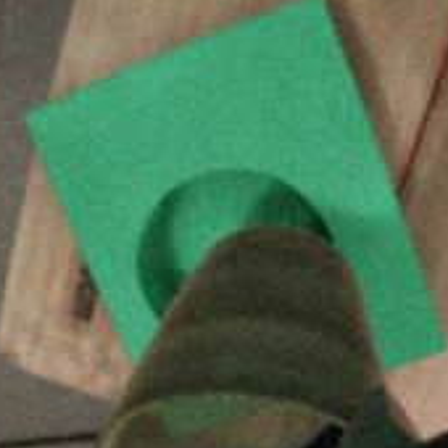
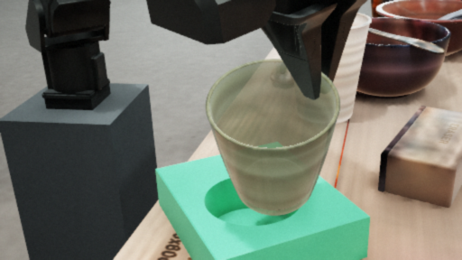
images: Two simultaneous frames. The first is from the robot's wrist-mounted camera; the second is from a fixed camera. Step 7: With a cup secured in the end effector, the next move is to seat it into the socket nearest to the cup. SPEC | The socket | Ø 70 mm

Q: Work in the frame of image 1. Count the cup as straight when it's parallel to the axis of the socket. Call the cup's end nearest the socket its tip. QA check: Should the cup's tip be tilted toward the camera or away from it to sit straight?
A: The tip should be tilted 22° away from the camera.

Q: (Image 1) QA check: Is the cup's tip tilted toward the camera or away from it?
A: The tip is tilted 22° toward the camera.

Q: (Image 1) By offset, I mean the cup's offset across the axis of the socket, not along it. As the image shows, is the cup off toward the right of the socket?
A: Yes

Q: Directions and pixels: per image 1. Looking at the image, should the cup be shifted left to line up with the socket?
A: Yes
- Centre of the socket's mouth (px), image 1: (235, 268)
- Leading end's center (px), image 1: (277, 286)
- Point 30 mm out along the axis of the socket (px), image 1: (225, 298)
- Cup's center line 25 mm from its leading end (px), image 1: (269, 339)
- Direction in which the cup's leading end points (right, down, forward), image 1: [0.07, -0.57, 0.82]
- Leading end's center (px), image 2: (274, 185)
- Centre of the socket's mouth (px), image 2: (252, 198)
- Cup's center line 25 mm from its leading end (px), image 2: (273, 162)
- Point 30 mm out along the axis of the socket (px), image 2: (252, 160)
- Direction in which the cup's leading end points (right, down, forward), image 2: [0.07, 0.70, 0.71]
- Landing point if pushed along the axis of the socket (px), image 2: (274, 198)
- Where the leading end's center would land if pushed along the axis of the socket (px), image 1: (279, 275)
